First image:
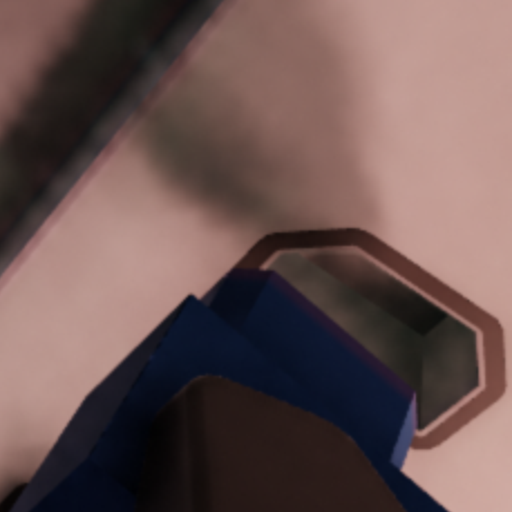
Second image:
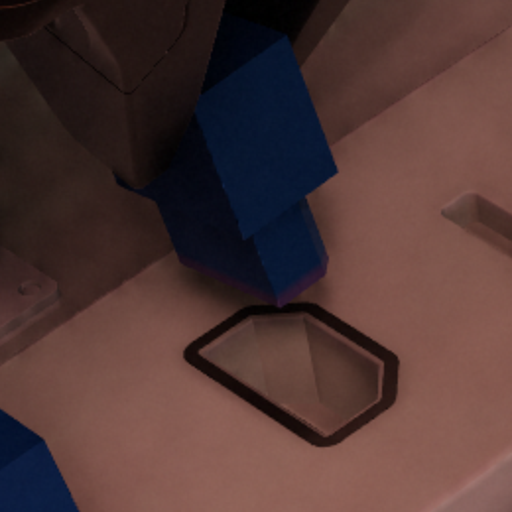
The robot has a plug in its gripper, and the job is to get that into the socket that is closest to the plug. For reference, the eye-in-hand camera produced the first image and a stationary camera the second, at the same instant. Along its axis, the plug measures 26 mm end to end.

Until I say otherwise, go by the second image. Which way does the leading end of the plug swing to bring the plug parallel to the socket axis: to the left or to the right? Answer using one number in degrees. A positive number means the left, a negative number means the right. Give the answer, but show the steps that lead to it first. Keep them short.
Leading end at (260, 263)
10 mm back along its center line: (227, 180)
If it were straight, that would be at (244, 184)
The difference has a component of 15.9 px to the left
At about 10.39 px/mm, that's 15.9 / 10.39 = 1.5 mm
Its back end leans asin(1.5 / 10) = 9° that way, so its leading end points to the right
=> 9
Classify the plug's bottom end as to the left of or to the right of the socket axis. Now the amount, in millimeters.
2.2 mm left
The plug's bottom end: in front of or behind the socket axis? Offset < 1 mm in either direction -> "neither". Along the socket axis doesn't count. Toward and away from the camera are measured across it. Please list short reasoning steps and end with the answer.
The second image: leading end at (260, 263), socket at (302, 365)
The first image: leading end at (307, 362), socket at (369, 333)
Let g be the gap along the axis, d the offset away from the second image's camera, and s the offset to the right in the second image
s ≈ -2.2 mm
In the second image it looks 10.6 mm out along the axis: 0.76 g + 0.65 d = 10.6
In the first image it looks 2.3 mm out along the axis: 0.63 g - 0.73 d - 0.26 s = 2.3
Solving: g = 9.2 mm, d = 5.6 mm
=> behind
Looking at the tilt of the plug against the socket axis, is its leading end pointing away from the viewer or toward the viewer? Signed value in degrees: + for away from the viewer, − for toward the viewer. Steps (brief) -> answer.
Leading end at (260, 263)
10 mm back along its center line: (227, 180)
If it were straight, that would be at (244, 184)
The difference has a component of 8.6 px away from the viewer
At about 6.41 px/mm, that's 8.6 / 6.41 = 1.3 mm
Its back end leans asin(1.3 / 10) = 7° that way, so its leading end points toward the viewer
=> -7
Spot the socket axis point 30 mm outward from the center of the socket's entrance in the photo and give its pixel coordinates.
(257, 127)
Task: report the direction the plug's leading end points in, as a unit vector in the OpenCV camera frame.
[0.27, 0.80, 0.53]
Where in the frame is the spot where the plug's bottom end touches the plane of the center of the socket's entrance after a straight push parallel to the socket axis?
(273, 333)
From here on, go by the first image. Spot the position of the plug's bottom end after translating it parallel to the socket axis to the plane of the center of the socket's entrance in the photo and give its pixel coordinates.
(317, 281)
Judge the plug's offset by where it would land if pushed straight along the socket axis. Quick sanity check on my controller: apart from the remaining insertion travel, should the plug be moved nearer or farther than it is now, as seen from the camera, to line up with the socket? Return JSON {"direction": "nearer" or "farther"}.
{"direction": "farther"}
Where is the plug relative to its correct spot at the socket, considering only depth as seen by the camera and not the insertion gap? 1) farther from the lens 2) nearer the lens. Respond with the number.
2
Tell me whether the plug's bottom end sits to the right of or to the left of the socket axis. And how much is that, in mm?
4.1 mm left
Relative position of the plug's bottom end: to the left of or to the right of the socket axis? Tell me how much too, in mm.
4.1 mm left
